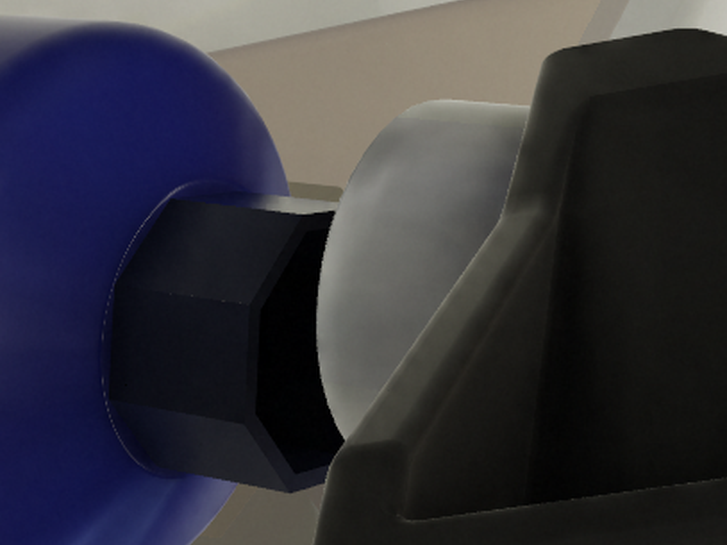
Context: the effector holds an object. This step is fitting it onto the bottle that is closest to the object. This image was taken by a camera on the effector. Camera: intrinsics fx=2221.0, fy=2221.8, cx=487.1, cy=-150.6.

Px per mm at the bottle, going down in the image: 12.6
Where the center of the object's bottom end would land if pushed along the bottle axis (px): (316, 269)

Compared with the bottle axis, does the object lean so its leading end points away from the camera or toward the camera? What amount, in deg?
0.3 degrees toward
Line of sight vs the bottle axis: 55.4 degrees
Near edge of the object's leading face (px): (317, 265)
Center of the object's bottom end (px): (421, 283)

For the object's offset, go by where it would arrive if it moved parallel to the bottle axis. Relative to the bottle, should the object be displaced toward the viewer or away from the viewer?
Away from the viewer
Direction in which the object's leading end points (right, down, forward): [-0.85, -0.02, 0.52]
